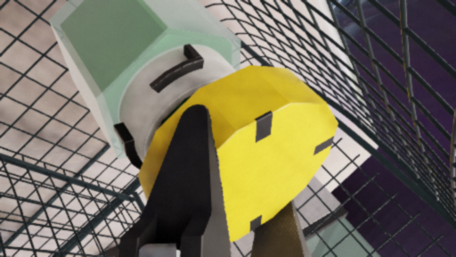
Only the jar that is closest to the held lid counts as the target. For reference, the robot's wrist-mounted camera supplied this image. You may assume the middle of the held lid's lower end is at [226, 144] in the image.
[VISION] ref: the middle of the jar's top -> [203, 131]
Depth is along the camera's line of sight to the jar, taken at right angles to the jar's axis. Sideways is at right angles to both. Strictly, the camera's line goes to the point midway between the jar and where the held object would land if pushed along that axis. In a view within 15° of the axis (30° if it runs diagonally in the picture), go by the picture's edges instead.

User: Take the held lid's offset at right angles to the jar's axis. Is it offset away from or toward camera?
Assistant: Toward
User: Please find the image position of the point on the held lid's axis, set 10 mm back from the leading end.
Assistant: [244, 165]
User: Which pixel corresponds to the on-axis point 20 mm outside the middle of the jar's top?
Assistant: [235, 172]
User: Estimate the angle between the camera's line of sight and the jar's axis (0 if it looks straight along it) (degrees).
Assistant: 55
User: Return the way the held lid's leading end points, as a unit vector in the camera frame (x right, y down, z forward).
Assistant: [-0.55, -0.64, 0.54]
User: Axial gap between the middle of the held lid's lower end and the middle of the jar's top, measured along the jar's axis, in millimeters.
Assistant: 11.4 mm
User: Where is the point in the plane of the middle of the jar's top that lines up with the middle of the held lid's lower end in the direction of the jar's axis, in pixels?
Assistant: [208, 122]
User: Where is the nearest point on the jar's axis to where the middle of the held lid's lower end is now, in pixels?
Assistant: [220, 153]
